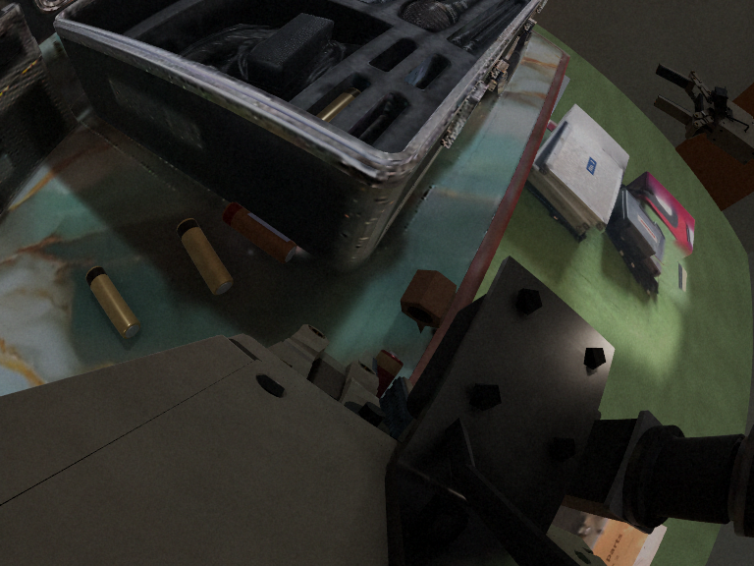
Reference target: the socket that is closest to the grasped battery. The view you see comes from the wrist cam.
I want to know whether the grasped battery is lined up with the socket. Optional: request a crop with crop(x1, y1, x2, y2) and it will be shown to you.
crop(340, 290, 450, 400)
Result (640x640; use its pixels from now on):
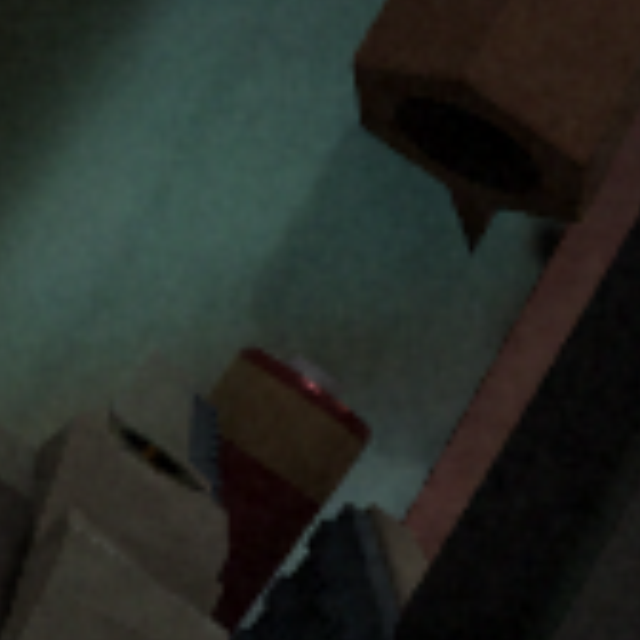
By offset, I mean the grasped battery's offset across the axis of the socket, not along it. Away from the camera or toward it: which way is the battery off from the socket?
away
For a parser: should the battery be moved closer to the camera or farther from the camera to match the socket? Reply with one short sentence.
It should be moved closer to the camera.
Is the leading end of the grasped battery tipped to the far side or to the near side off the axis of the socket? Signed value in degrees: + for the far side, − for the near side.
-9
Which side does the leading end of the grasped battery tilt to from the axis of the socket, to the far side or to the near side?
near side
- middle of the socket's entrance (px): (467, 146)
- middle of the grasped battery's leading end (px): (320, 372)
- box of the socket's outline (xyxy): [393, 97, 541, 192]
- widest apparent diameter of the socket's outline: 164 px
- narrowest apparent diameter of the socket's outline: 61 px
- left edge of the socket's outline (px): (393, 105)
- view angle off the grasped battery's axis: 85°
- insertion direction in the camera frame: [0.49, -0.78, 0.38]
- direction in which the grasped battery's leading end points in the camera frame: [0.58, -0.79, 0.22]
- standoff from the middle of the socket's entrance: 24 mm
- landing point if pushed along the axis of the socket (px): (444, 150)
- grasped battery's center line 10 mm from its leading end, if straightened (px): (264, 469)
